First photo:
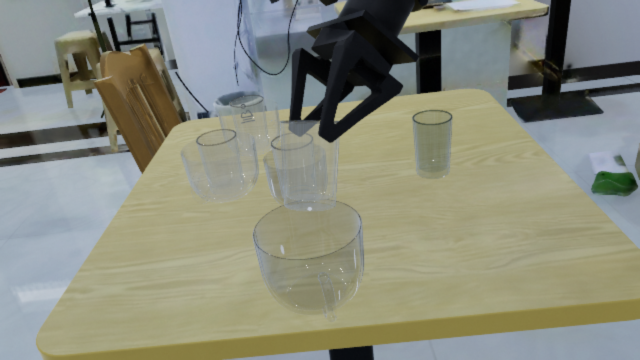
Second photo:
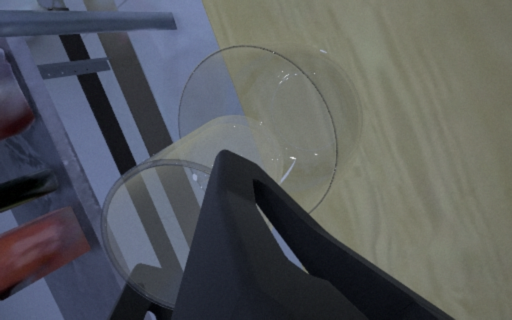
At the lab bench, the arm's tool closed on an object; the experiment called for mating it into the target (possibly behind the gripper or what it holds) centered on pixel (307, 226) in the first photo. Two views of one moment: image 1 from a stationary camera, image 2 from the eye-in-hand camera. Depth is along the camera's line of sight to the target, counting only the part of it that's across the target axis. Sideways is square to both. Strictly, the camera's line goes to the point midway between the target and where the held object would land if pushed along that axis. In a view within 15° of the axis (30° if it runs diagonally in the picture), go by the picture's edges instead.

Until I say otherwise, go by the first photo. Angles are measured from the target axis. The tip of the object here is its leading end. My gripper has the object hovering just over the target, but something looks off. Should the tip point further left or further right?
Further right.
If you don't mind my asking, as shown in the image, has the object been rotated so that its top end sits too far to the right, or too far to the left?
Its top end sits 8° too far to the right.
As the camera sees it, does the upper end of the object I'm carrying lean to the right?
Yes
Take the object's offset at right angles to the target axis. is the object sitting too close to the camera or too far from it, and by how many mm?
too far from the camera, 2.8 mm
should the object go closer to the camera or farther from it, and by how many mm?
closer to the camera, 2.8 mm
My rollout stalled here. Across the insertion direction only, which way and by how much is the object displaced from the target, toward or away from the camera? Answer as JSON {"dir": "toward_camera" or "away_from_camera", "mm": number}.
{"dir": "away_from_camera", "mm": 2.8}
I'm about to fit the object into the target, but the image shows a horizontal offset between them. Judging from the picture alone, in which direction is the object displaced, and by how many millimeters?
Right, 5.3 mm.
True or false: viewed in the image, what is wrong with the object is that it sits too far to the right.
True
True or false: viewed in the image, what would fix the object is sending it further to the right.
False
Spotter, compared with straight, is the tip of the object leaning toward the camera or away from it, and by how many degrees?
Toward the camera, 20°
